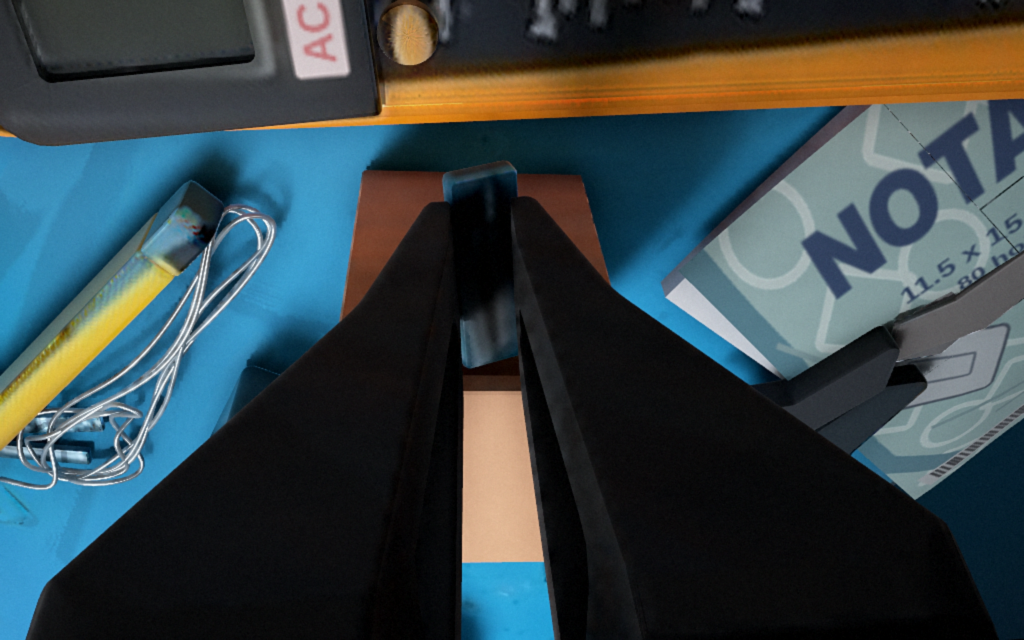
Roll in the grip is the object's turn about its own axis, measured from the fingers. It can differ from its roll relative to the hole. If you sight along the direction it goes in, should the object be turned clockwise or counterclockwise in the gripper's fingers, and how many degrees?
Clockwise, 19 degrees
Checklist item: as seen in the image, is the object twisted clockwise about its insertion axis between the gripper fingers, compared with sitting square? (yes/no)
No
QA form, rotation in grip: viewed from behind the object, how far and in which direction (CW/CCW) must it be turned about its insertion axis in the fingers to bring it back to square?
19° CW
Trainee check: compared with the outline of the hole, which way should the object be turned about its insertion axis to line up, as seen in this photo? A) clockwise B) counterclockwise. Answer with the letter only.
A
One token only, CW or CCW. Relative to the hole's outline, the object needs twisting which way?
CW
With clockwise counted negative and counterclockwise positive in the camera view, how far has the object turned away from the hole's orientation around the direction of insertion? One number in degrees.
+18°
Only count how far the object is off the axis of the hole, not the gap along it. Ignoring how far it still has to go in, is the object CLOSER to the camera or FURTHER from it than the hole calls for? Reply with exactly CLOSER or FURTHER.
CLOSER
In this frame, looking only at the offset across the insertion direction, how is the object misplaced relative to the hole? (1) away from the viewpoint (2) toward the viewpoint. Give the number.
2
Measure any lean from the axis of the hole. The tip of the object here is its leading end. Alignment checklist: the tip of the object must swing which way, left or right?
left
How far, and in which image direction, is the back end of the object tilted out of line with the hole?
5° to the left
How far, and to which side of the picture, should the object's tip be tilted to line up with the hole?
5° to the left
